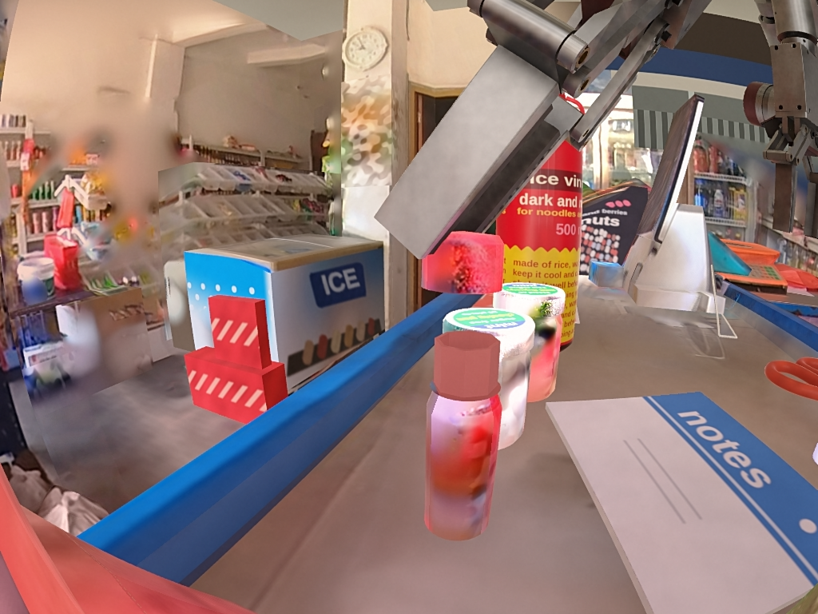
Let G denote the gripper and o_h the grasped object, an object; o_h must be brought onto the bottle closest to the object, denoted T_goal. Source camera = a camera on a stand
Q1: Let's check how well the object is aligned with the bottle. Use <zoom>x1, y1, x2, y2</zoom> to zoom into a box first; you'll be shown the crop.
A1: <zoom>350, 180, 550, 380</zoom>
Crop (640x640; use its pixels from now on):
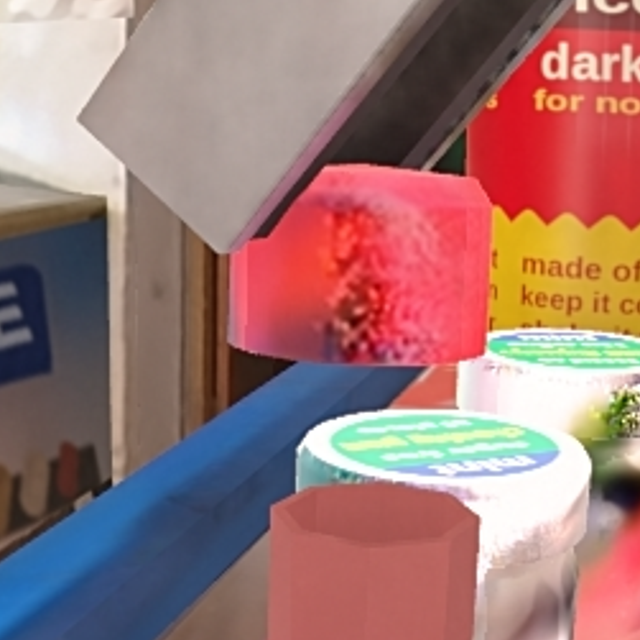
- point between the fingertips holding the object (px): x=251, y=174
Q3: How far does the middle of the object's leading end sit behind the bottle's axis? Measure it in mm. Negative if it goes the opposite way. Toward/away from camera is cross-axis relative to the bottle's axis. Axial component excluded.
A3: 4.0
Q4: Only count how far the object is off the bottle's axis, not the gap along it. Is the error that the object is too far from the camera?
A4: Yes
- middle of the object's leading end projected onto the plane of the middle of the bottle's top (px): x=352, y=500
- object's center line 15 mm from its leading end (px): x=361, y=213
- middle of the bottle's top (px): x=375, y=512
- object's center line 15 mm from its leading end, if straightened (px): x=359, y=213
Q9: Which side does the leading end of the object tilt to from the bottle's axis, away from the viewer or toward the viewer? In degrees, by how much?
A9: toward, 4 degrees
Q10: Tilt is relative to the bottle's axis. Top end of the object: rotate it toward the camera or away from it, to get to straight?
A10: Toward
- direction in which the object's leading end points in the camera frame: [-0.02, 0.98, 0.18]
